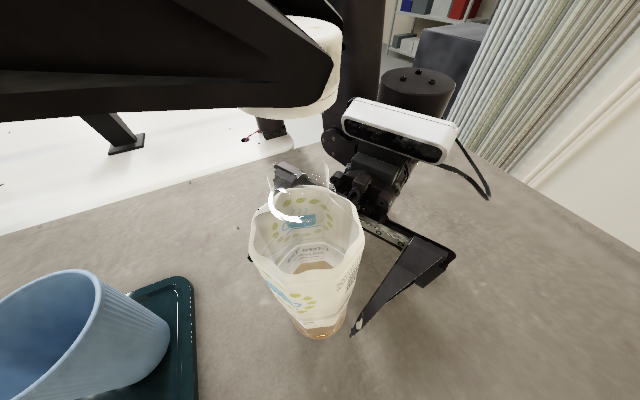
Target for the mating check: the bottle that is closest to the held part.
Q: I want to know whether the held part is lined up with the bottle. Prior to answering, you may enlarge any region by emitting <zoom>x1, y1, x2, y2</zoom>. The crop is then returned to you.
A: <zoom>200, 20, 400, 220</zoom>
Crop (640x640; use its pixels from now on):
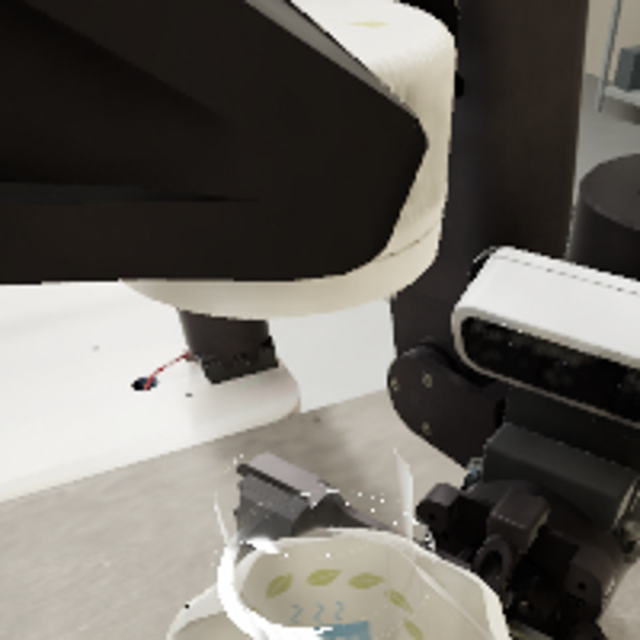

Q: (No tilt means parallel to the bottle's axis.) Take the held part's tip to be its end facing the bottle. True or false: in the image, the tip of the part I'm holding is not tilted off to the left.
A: False

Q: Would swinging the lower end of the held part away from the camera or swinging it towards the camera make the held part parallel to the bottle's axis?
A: Towards

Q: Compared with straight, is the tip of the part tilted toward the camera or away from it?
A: The tip is tilted 2° away from the camera.

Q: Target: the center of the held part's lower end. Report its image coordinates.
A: (274, 235)

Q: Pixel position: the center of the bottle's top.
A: (314, 486)

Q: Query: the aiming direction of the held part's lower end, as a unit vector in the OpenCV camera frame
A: [-0.03, 0.64, 0.77]

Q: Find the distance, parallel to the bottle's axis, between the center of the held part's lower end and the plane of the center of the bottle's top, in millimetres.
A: 29.3 mm

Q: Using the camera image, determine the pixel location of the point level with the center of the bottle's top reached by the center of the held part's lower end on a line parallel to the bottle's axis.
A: (310, 482)
